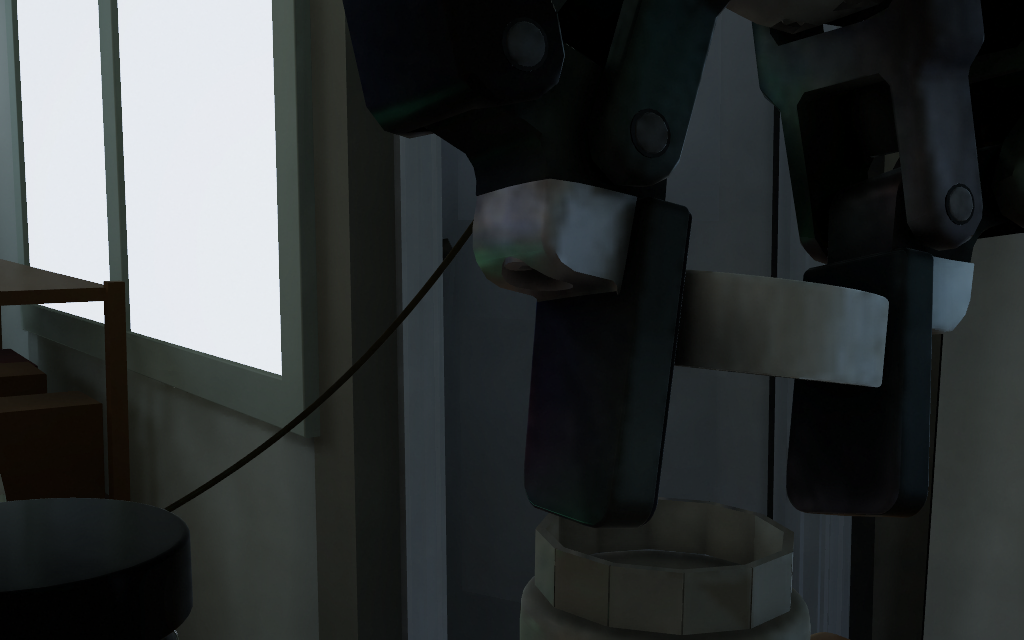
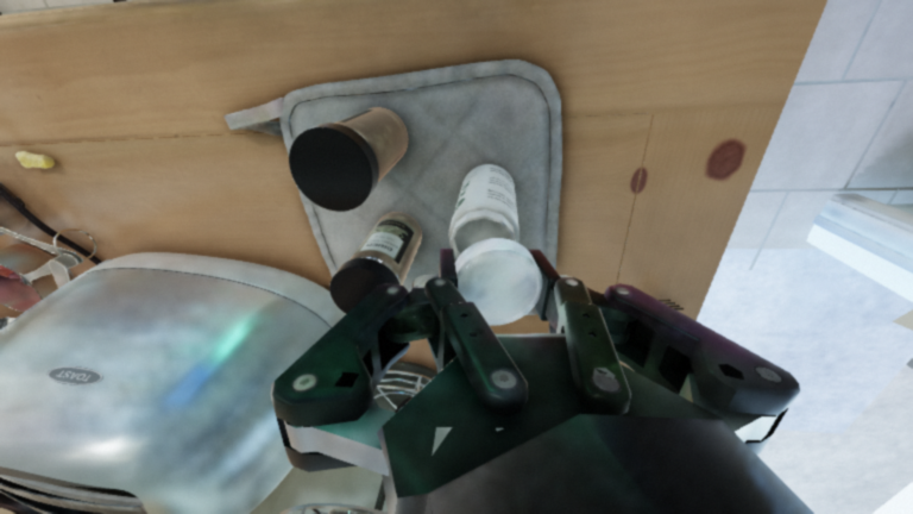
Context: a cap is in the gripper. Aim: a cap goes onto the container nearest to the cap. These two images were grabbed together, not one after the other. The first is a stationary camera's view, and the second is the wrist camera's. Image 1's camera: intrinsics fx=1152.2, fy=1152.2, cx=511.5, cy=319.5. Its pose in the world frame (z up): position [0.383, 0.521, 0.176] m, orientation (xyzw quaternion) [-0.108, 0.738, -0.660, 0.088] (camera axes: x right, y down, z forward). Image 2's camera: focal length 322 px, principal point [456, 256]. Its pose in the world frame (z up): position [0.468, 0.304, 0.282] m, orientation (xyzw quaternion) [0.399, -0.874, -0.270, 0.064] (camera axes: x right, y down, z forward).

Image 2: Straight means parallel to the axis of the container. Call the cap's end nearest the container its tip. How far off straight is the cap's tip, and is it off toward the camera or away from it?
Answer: 4°, away from the camera
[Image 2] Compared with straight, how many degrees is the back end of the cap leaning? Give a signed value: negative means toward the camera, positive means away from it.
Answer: -4°
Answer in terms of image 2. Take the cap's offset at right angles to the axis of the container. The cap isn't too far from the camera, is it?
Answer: Yes, it is.
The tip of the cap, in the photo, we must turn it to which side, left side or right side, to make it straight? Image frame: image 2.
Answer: right
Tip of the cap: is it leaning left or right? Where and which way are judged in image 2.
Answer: Left.
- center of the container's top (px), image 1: [664, 530]
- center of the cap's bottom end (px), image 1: [723, 370]
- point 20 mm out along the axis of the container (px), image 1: [668, 389]
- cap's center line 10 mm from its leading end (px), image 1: [730, 298]
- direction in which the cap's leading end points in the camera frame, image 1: [-0.11, 0.99, -0.03]
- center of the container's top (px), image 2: [482, 246]
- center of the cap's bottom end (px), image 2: [494, 276]
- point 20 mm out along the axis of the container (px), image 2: [481, 266]
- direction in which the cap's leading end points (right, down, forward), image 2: [-0.05, -0.47, 0.88]
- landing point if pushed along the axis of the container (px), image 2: [494, 252]
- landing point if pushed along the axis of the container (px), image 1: [717, 530]
